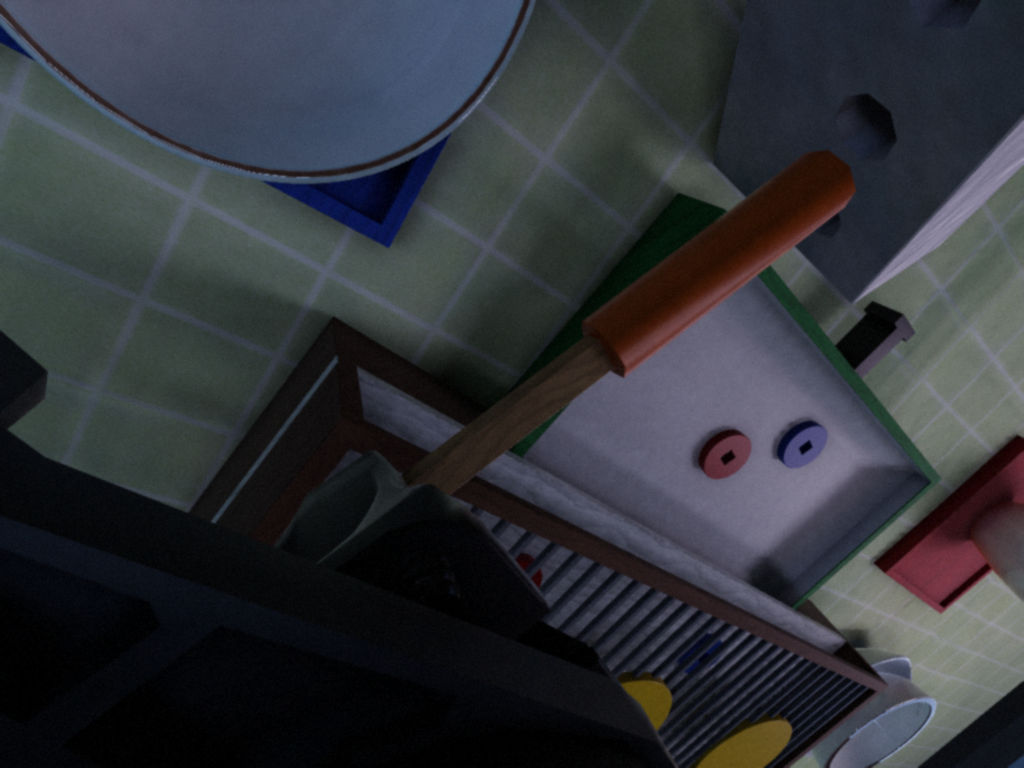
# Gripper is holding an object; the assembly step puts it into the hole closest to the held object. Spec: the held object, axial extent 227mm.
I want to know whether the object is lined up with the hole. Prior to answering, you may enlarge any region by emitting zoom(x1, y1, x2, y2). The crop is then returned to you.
zoom(490, 0, 1010, 520)
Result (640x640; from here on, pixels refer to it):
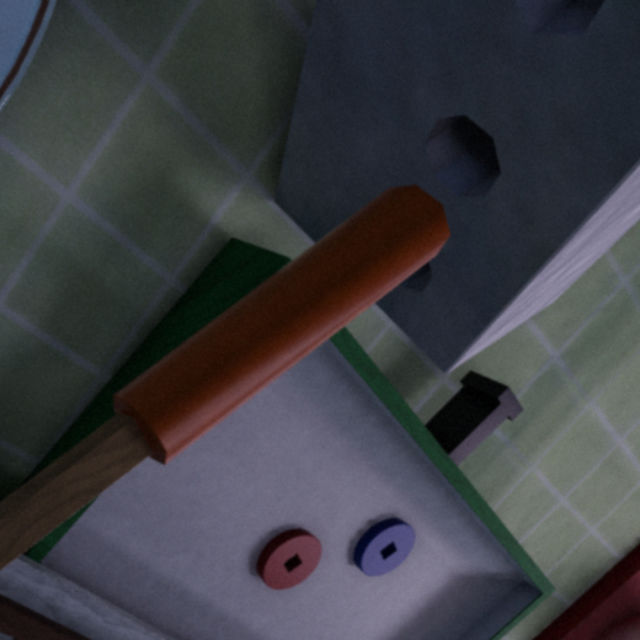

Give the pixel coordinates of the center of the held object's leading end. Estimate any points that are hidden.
(413, 221)

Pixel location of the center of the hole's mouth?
(461, 157)

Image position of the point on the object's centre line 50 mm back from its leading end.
(231, 360)

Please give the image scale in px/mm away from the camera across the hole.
3.5

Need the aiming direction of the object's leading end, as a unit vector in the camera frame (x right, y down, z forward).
[0.79, -0.60, 0.10]

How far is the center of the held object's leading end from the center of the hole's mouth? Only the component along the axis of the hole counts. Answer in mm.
20.6 mm

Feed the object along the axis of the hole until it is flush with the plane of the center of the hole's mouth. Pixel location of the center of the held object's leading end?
(496, 164)

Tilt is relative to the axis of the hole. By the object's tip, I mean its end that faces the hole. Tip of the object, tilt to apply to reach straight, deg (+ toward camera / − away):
8°

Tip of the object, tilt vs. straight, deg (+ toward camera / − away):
-8°

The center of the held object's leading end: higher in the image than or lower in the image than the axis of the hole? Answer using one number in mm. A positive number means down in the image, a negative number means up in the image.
+5.4

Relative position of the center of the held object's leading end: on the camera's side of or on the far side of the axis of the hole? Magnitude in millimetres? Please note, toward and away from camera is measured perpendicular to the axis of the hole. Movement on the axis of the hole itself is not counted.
camera's side, 7.1 mm

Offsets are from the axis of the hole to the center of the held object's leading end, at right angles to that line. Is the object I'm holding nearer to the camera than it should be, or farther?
It's nearer than it should be.
